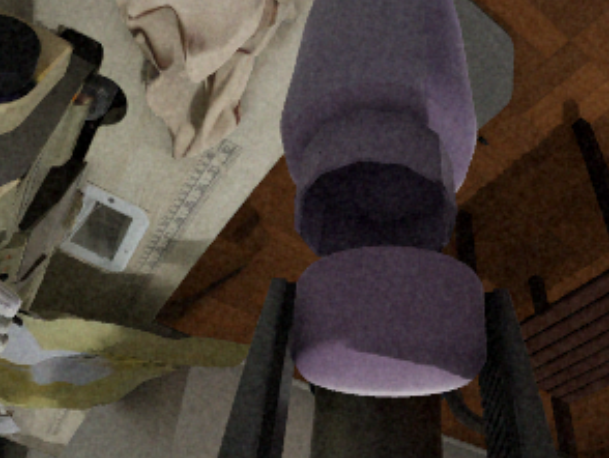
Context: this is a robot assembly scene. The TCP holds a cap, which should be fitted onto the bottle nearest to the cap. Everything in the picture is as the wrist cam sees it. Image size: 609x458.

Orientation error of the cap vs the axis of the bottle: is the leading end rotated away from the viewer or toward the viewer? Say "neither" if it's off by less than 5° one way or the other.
toward
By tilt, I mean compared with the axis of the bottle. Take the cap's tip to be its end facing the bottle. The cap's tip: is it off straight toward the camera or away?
Toward, by 14°.
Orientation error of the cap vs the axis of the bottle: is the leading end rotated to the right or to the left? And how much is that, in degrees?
left, 1°
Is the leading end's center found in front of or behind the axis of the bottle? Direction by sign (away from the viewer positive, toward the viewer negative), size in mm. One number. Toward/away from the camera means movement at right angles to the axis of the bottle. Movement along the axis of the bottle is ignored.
12.7
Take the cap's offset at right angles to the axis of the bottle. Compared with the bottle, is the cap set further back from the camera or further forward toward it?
Further back
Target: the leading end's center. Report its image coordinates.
(389, 289)
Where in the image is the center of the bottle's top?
(374, 220)
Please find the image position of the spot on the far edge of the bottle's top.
(373, 273)
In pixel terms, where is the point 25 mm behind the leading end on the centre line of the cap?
(388, 369)
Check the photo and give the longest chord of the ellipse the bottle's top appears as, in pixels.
162 px
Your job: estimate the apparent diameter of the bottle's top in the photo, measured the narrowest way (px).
115 px
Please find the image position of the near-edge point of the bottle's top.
(375, 156)
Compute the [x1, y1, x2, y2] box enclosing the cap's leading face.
[296, 244, 482, 322]
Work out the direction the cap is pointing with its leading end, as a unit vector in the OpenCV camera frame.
[0.03, -0.92, 0.38]
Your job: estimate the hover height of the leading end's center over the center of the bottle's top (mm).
16.0 mm
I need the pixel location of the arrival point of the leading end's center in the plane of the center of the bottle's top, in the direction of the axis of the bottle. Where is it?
(390, 249)
